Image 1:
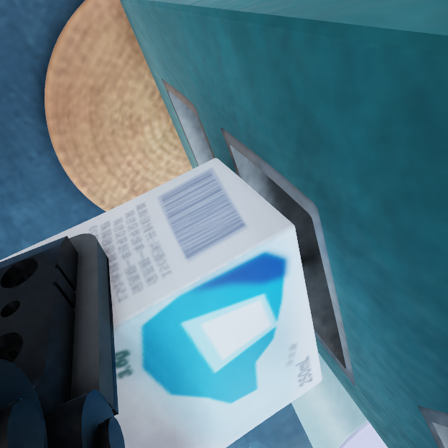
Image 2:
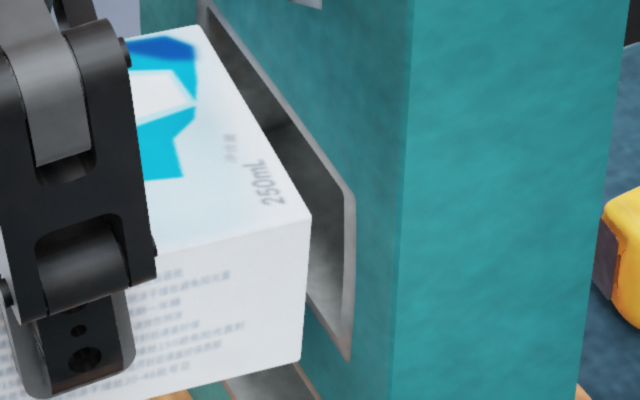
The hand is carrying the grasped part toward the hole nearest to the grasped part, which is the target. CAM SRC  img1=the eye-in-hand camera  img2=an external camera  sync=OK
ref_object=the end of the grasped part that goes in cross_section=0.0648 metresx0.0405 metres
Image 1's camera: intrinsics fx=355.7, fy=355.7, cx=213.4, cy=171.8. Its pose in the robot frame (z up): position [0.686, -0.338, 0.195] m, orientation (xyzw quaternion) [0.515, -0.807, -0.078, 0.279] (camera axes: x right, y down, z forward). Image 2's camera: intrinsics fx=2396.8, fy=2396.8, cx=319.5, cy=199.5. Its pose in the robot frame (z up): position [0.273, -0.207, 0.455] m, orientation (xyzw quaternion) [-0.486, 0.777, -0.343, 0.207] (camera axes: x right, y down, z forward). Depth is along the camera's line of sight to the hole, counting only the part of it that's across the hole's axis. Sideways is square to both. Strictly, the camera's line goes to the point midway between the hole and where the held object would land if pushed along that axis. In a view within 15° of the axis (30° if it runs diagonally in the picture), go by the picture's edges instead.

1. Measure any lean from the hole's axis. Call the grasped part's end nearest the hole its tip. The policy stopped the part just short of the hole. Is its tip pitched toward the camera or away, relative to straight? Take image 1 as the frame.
Its tip is pitched away from the camera.
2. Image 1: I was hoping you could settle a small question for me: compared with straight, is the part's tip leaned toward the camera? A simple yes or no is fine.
No
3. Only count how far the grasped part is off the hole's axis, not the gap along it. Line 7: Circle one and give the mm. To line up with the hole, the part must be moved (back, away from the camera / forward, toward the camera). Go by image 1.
Forward, toward the camera, 2.3 mm
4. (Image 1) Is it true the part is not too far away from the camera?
No
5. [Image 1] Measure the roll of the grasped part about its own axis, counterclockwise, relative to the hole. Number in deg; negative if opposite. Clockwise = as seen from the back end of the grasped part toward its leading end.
0
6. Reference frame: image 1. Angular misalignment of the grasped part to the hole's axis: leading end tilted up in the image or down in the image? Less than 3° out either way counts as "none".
none
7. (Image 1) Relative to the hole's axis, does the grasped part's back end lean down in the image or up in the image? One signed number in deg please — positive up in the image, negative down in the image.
0
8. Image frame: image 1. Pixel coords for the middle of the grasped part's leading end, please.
(270, 268)
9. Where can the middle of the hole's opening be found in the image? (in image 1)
(288, 258)
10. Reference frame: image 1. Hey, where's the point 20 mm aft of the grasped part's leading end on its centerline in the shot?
(212, 302)
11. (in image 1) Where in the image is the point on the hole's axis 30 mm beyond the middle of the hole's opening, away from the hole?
(199, 310)
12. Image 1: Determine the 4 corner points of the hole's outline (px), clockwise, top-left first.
(228, 141), (313, 215), (347, 372), (276, 279)
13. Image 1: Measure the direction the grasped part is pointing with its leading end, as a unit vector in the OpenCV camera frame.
[0.88, -0.42, 0.24]
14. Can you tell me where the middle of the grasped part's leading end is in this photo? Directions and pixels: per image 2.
(250, 187)
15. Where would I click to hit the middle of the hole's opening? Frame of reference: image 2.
(272, 169)
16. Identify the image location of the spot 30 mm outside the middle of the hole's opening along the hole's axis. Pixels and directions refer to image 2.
(137, 211)
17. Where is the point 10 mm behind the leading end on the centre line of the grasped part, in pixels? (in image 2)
(204, 198)
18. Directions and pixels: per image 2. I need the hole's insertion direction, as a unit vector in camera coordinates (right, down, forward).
[0.90, -0.29, 0.33]
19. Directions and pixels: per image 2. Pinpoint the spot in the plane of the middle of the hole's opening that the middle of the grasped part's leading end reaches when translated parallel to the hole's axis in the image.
(275, 179)
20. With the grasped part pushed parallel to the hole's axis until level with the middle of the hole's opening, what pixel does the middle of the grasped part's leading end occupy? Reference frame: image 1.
(287, 259)
